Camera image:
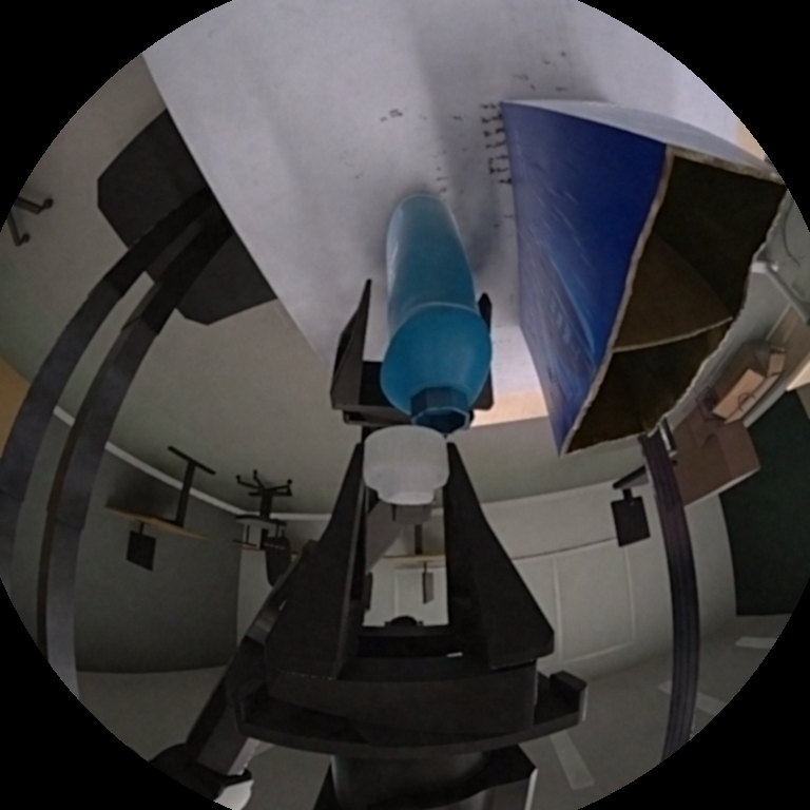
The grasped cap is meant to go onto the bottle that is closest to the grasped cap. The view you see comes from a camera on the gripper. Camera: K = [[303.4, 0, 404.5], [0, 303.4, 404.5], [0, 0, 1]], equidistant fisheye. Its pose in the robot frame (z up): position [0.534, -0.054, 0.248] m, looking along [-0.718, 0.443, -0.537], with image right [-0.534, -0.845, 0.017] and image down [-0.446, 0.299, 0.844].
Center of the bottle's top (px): (440, 422)
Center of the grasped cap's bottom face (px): (405, 446)
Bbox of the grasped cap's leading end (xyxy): [364, 425, 446, 462]
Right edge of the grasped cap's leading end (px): (446, 444)
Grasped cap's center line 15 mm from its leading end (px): (406, 482)
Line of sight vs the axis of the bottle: 61°
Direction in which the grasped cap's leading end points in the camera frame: [-0.01, -0.83, 0.56]
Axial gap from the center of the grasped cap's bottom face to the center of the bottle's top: 1.4 cm
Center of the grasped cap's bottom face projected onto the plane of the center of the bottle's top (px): (404, 415)
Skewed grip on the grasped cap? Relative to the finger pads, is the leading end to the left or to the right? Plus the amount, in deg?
0°
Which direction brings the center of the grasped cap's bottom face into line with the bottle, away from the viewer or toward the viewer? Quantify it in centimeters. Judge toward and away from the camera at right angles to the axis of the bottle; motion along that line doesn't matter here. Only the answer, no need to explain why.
0.8 cm away
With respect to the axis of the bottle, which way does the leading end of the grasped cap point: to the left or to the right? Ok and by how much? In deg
0°
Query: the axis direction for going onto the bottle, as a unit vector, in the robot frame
[0.00, 0.00, -1.00]
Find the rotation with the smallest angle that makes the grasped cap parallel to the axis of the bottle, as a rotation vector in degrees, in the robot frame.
[-1, -1, 0]
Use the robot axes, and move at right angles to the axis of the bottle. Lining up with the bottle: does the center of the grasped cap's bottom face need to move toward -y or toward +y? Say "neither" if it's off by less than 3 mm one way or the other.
-y
